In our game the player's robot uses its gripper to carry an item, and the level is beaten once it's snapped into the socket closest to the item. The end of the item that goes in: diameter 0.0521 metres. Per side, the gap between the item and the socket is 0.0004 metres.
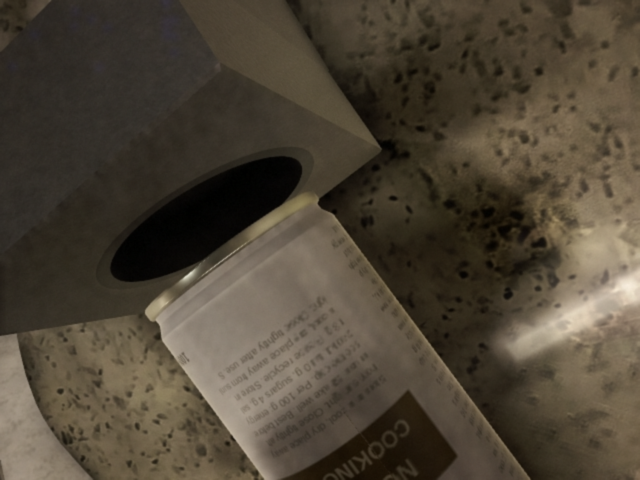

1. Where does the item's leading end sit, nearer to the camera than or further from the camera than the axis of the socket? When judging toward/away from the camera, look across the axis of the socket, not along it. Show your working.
Leading end at [230, 250], socket at [211, 222]
Gap along the axis ≈ 7.7 mm
Pushed straight in, it lands at [215, 225]
Its miss has a component of 4.8 px further from the camera
Scale that way ≈ 1.24 px/mm
Offset = 4.8 / 1.24 = 3.9 mm
=> further
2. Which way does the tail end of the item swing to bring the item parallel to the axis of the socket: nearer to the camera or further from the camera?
nearer
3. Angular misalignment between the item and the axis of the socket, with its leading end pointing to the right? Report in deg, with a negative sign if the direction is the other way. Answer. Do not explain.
-5
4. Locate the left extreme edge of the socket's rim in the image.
[116, 278]
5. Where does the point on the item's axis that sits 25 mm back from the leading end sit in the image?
[290, 331]
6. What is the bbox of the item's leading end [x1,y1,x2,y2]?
[144, 189, 312, 312]
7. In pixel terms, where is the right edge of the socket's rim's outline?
[302, 168]
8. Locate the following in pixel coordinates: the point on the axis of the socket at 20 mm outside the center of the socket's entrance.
[252, 290]
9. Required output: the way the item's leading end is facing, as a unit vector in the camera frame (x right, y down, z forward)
[-0.60, -0.80, 0.01]
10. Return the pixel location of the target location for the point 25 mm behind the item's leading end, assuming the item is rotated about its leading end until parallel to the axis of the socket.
[282, 336]
